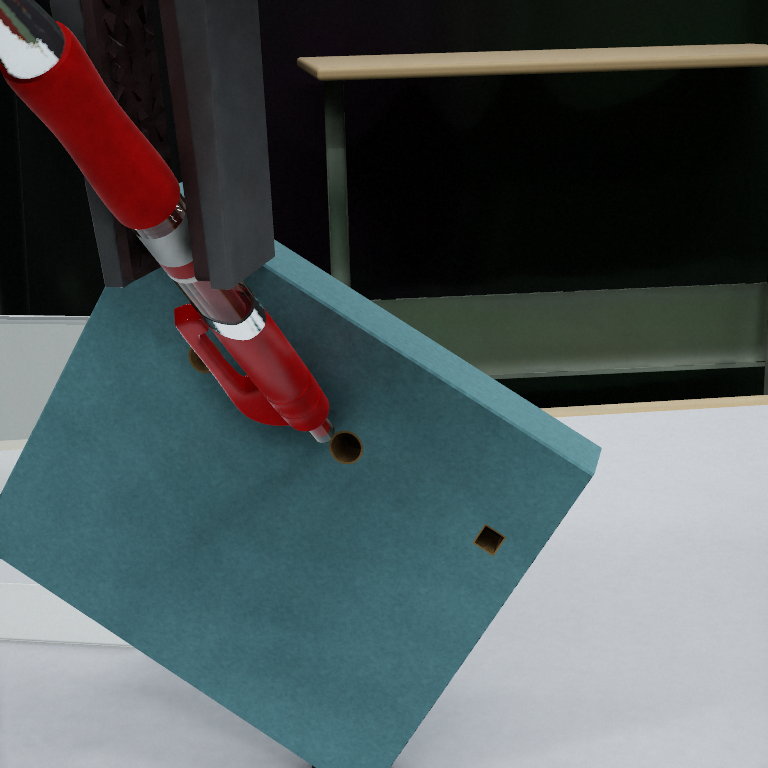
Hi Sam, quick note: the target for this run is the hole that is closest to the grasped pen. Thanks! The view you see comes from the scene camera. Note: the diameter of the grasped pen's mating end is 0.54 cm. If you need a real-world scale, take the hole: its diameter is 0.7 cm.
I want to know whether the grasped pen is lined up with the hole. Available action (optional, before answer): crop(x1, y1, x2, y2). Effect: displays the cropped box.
crop(250, 370, 400, 520)
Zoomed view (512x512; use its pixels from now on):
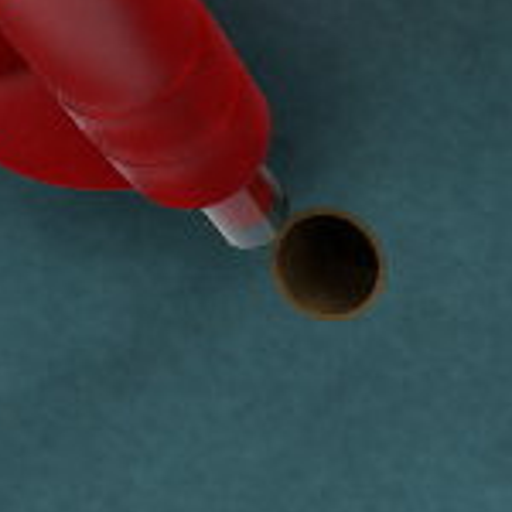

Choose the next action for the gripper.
Tilt the grasped pen's rear end 5° right and 41° down in the image, pivoting on its leading end. Shift the grasped pen 4.3 mm right and 3.3 mm down in the image. Then slide it straight in.

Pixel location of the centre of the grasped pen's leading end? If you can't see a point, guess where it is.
(257, 219)

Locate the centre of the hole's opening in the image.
(327, 264)

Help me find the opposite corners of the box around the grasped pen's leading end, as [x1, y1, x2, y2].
[220, 183, 295, 255]

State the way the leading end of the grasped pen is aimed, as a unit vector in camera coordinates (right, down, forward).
[0.26, 0.43, 0.86]

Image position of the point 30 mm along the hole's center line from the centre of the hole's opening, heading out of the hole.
(197, 417)

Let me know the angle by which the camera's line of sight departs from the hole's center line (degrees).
24

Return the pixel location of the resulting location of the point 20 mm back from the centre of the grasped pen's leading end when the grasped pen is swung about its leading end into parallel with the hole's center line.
(168, 315)

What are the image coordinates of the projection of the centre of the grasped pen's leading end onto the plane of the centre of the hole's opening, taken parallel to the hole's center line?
(264, 212)

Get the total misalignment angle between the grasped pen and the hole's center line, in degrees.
41
